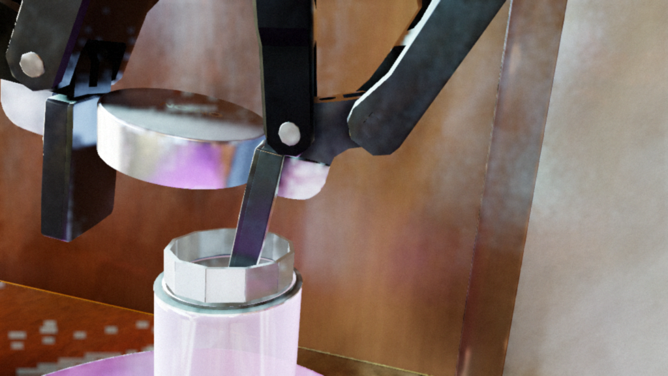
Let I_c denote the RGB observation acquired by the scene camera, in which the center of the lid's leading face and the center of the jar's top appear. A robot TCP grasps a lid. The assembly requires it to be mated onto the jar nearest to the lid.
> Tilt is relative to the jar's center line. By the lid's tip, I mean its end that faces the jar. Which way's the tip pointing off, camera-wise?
Away from the camera.
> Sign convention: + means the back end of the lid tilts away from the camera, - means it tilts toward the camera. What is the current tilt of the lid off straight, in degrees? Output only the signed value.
-16.6
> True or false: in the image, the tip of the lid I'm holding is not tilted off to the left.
False
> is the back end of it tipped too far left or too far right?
right
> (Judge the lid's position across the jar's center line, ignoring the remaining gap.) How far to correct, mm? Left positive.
-13.1 mm
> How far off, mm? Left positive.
13.1 mm
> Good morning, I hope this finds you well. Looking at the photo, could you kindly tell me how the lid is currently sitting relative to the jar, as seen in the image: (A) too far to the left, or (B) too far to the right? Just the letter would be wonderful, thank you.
A
